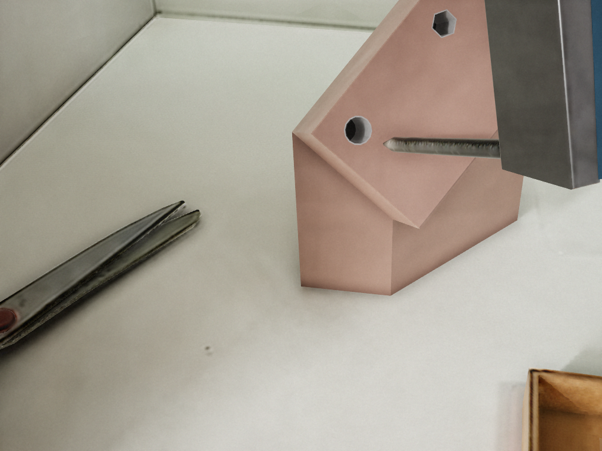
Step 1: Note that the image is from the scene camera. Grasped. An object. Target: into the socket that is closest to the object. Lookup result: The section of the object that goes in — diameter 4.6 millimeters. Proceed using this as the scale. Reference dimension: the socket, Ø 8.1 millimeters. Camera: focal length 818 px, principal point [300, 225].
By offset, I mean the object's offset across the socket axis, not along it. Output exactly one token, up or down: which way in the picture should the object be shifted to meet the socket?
up

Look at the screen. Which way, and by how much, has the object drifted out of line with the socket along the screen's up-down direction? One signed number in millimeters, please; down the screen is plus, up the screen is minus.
+3 mm

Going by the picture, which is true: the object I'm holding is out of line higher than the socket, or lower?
lower

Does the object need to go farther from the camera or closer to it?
Closer to the camera, by 8 mm.

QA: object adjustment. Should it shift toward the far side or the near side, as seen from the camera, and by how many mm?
Near side, 8 mm

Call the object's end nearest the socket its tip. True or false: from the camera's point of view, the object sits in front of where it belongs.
False

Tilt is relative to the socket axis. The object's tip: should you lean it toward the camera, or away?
away

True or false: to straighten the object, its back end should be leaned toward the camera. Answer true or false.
true
